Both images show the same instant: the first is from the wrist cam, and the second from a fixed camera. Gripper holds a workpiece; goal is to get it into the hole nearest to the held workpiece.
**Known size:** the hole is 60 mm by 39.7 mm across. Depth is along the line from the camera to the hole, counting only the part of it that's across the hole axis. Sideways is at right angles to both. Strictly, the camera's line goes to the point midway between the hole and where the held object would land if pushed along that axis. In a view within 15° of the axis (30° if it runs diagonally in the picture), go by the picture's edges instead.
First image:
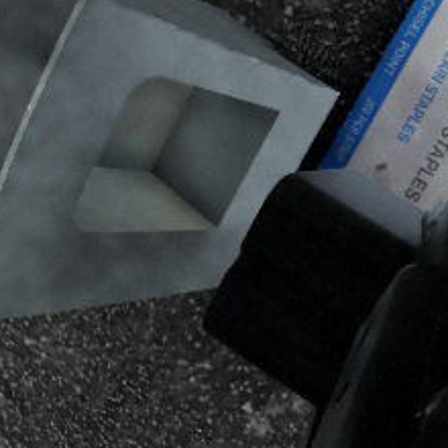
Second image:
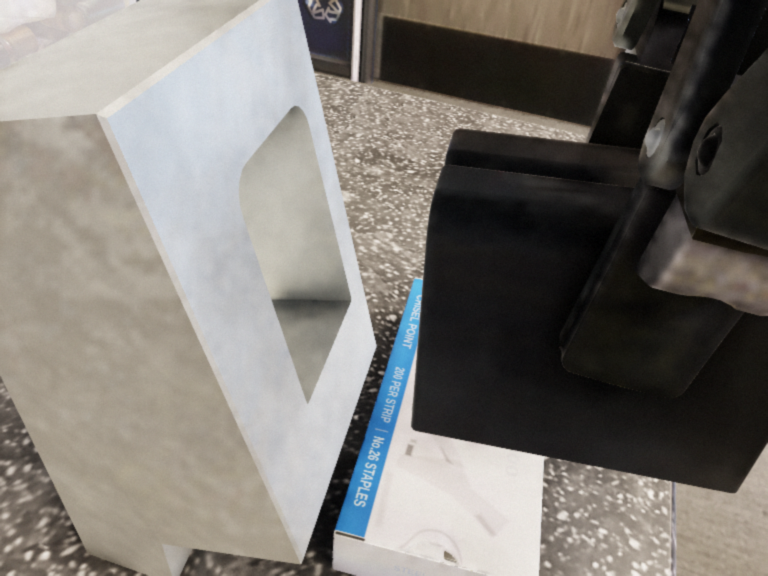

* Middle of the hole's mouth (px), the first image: (184, 164)
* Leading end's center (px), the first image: (279, 238)
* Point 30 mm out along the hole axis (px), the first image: (272, 234)
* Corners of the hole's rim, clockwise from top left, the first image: (139, 69), (281, 110), (217, 229), (63, 232)
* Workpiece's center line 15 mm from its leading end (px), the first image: (333, 273)
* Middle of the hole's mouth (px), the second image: (304, 253)
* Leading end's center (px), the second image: (430, 277)
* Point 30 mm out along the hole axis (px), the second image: (431, 253)
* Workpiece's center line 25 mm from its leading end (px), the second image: (544, 294)
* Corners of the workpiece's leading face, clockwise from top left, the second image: (454, 117), (434, 322), (407, 430), (424, 204)
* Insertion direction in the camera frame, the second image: [-0.96, -0.01, 0.28]
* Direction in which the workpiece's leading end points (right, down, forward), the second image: [-0.98, -0.15, 0.16]
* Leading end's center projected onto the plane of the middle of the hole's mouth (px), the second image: (308, 276)
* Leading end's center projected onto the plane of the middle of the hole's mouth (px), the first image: (194, 171)

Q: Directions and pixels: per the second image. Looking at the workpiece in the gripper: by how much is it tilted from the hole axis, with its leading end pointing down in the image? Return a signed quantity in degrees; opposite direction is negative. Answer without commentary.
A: -8

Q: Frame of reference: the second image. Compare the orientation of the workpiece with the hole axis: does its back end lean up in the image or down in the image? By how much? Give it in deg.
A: 8° down

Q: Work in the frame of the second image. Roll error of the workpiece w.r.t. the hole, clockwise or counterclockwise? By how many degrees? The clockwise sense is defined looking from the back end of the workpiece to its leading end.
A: 2° clockwise

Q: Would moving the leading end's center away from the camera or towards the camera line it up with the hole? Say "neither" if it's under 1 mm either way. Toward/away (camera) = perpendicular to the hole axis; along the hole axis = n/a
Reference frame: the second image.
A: Towards

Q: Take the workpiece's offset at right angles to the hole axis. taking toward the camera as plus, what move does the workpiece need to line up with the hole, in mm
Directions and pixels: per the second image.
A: +1.9 mm

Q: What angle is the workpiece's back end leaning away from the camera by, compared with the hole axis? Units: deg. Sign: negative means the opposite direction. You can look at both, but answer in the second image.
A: 6

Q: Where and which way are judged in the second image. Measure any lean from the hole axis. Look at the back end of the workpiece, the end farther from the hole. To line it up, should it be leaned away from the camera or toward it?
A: Toward it

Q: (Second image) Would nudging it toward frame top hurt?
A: No

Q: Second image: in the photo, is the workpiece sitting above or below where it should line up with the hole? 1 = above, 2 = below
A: 2

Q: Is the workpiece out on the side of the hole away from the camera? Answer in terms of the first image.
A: Yes

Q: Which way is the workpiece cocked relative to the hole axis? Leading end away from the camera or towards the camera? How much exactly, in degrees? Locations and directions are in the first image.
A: 10° towards
